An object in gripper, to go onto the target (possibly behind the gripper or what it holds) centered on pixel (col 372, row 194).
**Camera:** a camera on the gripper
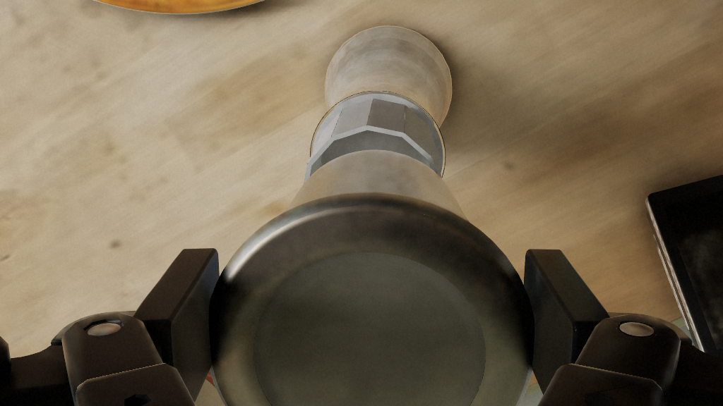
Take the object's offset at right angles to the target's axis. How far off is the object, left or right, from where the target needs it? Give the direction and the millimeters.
2.4 mm right

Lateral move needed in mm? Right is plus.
-2.4 mm

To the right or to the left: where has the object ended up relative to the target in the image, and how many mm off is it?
To the right, 2.4 mm

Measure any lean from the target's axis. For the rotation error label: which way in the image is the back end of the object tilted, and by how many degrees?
Right, 2°

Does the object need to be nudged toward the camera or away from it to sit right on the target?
Toward it
